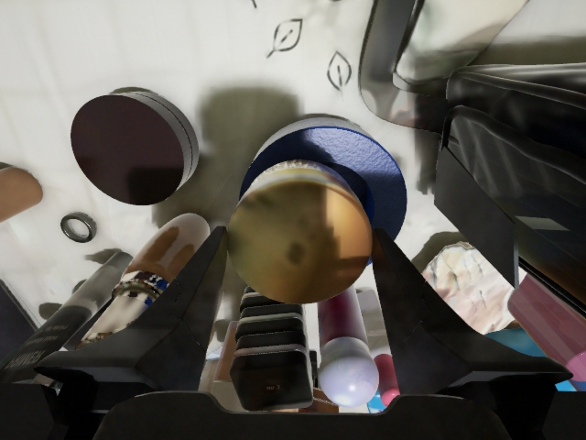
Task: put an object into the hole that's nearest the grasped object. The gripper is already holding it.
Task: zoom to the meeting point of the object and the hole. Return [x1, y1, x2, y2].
[140, 10, 400, 270]
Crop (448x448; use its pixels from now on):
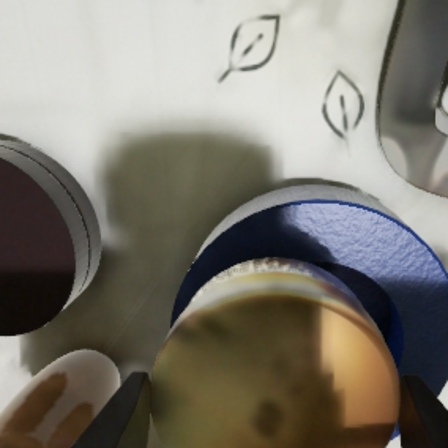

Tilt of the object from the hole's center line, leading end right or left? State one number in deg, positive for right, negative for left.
0

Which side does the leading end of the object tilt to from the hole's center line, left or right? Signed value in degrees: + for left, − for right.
0

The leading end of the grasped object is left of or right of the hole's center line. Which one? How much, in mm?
Left, 15 mm

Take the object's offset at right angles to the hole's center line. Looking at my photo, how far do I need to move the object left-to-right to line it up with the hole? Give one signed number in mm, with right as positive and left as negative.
+15 mm

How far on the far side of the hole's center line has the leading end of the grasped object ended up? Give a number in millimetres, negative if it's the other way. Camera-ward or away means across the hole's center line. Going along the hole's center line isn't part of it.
-11

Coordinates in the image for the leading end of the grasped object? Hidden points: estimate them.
(274, 353)

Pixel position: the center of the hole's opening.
(313, 348)

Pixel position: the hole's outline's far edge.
(316, 423)

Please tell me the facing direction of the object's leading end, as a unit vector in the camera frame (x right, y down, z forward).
[0.02, -0.43, 0.90]

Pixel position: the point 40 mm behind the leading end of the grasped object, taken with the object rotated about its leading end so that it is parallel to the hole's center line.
(273, 416)

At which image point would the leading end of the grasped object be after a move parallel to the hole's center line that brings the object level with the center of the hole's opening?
(275, 325)
